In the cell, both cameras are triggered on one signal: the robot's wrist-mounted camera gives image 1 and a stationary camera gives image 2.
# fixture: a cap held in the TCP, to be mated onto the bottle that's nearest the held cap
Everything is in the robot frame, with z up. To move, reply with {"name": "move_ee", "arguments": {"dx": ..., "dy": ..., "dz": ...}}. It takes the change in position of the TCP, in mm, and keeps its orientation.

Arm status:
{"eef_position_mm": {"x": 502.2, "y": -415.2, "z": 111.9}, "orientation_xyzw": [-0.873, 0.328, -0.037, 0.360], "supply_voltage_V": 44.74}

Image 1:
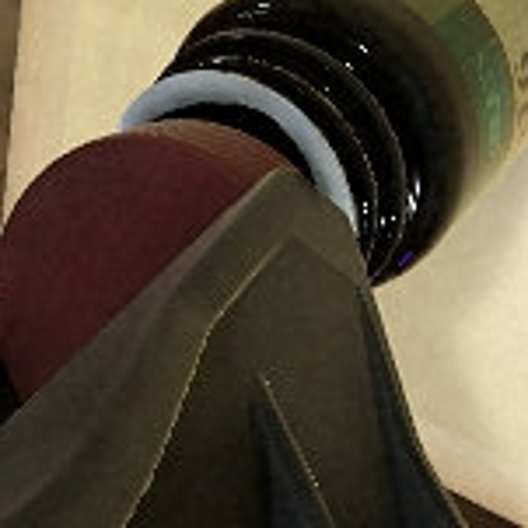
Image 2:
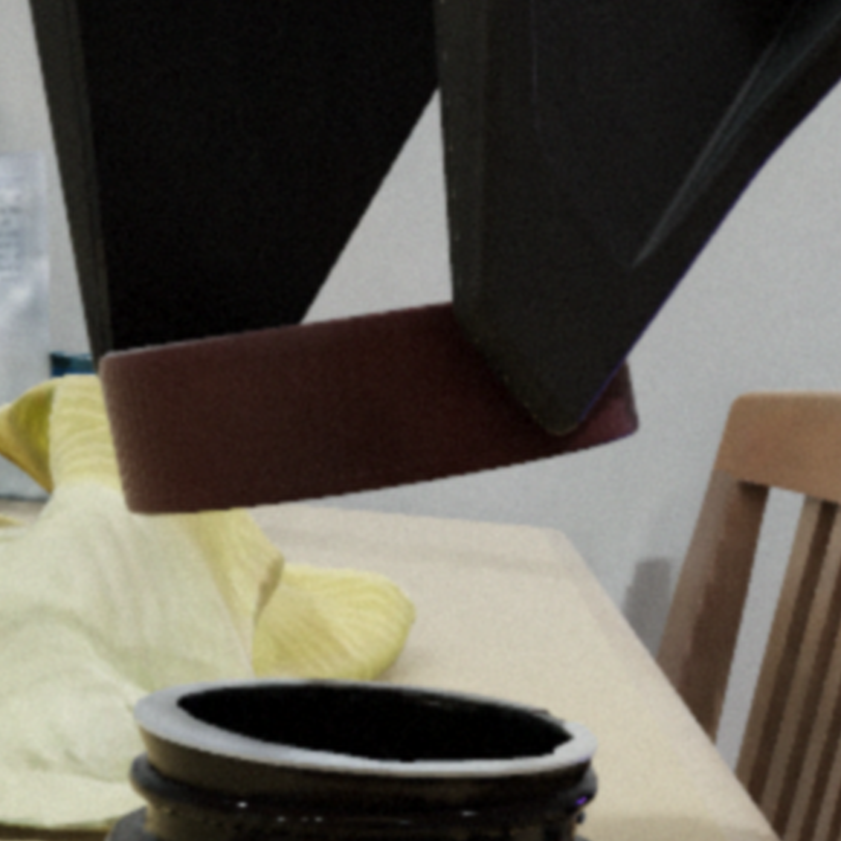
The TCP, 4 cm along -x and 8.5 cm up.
{"name": "move_ee", "arguments": {"dx": -40.0, "dy": 0.0, "dz": 85.0}}

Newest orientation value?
[-0.873, 0.328, -0.037, 0.360]
